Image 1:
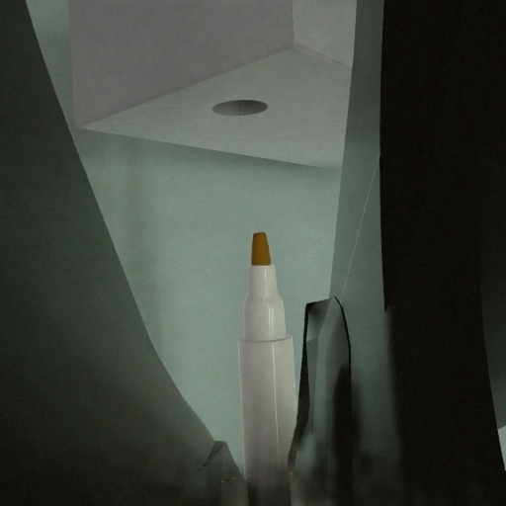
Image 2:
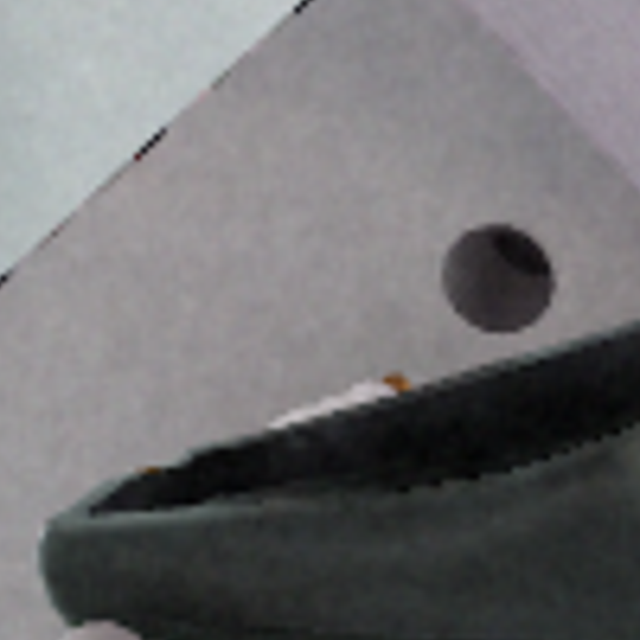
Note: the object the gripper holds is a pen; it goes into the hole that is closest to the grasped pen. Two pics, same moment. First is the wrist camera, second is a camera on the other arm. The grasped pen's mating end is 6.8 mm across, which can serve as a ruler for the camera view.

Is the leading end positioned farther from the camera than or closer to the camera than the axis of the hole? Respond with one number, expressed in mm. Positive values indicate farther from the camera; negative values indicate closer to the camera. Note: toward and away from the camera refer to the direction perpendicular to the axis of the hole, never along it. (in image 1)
3
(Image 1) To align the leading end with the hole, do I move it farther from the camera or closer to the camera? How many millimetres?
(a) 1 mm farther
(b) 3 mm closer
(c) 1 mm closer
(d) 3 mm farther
b
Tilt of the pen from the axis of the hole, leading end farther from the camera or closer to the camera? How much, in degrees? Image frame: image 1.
Closer, 1 deg
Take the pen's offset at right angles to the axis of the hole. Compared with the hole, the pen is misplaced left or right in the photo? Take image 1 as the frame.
Right
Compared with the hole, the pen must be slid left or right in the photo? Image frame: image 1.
Left
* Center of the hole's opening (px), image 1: [240, 108]
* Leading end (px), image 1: [259, 232]
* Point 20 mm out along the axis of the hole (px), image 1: [246, 233]
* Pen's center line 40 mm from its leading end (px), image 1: [272, 474]
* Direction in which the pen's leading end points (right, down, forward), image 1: [-0.05, -1.00, -0.01]
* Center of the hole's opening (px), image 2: [498, 279]
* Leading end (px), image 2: [397, 385]
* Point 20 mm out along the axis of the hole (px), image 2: [430, 360]
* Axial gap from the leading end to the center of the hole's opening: 20 mm
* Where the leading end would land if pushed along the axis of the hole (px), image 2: [466, 303]
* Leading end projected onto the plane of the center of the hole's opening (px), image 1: [252, 112]
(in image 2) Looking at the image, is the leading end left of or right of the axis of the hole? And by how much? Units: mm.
Left, 3 mm
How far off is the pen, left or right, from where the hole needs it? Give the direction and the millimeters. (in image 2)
3 mm left
